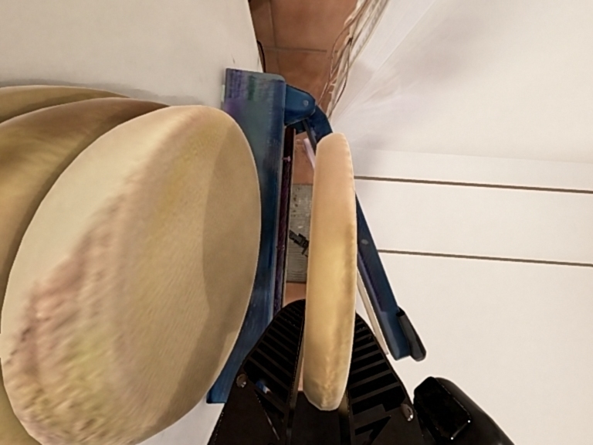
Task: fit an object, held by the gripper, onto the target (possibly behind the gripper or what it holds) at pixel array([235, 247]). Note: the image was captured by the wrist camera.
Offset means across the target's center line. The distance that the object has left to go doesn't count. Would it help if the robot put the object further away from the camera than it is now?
No
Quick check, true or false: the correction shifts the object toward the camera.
True
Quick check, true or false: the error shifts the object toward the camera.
False
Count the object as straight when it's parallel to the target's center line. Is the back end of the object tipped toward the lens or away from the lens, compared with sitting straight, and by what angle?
Toward the lens, 5.6°
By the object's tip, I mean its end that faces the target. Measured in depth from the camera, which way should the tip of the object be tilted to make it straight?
Toward the camera
